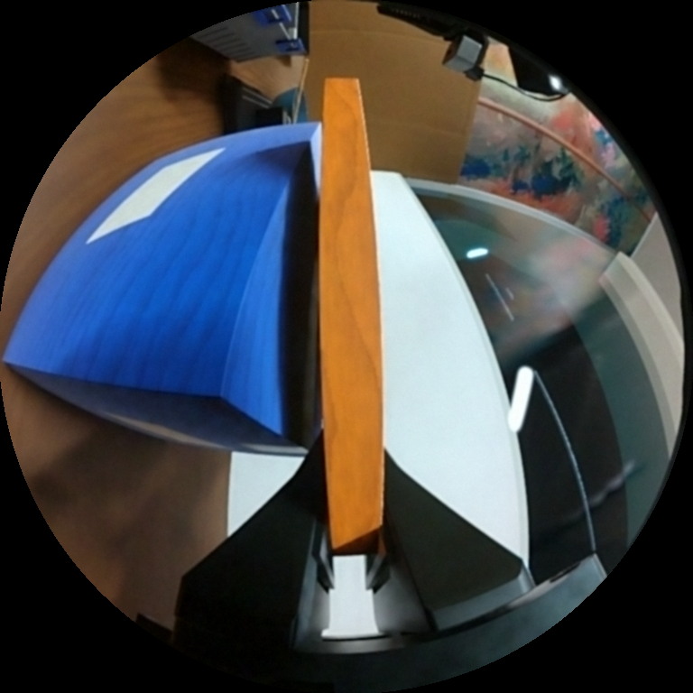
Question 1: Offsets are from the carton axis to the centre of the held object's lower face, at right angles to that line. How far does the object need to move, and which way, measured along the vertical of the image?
6.8 mm toward the top

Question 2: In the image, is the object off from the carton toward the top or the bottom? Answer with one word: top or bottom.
bottom

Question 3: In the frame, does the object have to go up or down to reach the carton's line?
It has to go up in the frame.

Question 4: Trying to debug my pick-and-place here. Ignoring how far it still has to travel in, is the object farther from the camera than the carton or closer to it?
Closer

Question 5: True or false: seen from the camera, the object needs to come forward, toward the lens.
False

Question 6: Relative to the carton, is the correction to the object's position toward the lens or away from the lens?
Away from the lens
